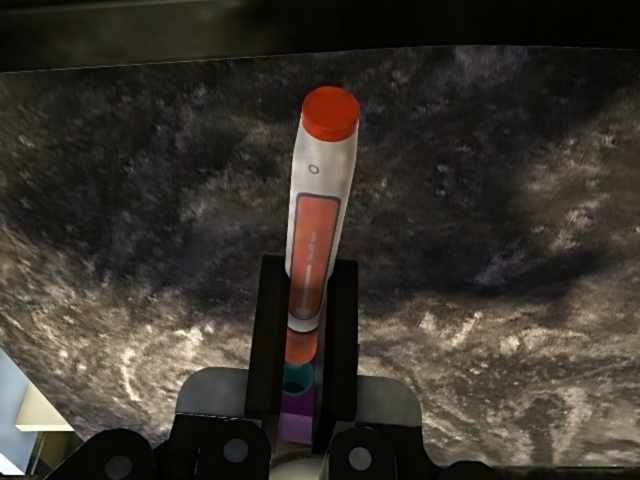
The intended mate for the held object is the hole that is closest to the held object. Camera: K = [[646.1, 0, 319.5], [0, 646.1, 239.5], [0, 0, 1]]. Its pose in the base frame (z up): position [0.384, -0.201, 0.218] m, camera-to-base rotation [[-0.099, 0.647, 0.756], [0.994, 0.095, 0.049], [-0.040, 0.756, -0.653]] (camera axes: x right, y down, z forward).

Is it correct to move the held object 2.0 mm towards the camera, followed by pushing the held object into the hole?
Not yet. That move goes the wrong way. Move the held object 2.0 mm away from the camera. Then push it straight in.
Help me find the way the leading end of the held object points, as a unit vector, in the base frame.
[0.98, 0.01, -0.19]
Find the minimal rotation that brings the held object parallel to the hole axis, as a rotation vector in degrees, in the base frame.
[0, 1, 0]
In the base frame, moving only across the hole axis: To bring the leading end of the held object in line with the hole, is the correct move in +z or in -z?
-z
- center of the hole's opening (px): [293, 374]
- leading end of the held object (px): [297, 347]
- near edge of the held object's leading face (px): [295, 365]
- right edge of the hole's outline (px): [311, 377]
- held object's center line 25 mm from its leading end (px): [302, 310]
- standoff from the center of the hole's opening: 31.1 mm
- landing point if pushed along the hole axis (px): [293, 381]
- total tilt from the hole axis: 0.7°
